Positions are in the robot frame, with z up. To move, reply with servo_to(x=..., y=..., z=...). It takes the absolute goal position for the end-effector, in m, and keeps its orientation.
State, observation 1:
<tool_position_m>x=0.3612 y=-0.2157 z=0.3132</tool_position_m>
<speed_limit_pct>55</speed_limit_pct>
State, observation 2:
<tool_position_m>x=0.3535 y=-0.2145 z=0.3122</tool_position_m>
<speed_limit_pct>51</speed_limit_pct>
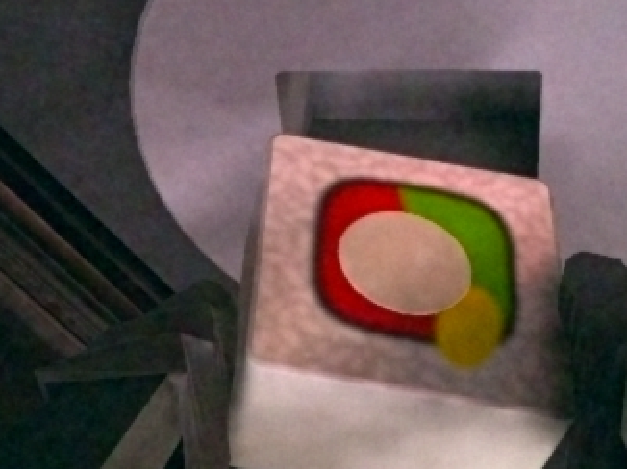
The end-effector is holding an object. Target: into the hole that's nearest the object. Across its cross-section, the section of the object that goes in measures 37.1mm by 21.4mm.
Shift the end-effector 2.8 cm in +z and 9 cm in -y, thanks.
servo_to(x=0.3535, y=-0.3045, z=0.3402)
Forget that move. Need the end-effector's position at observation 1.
x=0.3612 y=-0.2157 z=0.3132
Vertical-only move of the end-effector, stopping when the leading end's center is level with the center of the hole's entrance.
servo_to(x=0.3535, y=-0.2145, z=0.2911)
